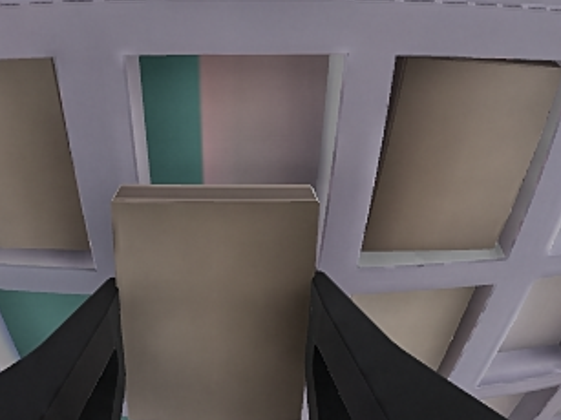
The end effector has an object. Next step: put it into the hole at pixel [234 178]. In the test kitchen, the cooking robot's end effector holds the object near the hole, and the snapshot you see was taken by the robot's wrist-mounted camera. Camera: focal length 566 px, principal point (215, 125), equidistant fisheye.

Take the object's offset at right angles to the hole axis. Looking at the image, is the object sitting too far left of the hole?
Yes
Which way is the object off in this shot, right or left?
It's off to the left.
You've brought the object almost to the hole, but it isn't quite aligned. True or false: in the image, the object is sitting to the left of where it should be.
True
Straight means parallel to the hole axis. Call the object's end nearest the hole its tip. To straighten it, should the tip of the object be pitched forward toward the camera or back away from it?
The tip should be pitched forward toward the camera.
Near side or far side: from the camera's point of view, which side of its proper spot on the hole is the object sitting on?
Far side
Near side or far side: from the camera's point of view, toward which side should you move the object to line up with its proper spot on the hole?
Near side
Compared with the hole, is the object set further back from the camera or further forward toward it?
Further back
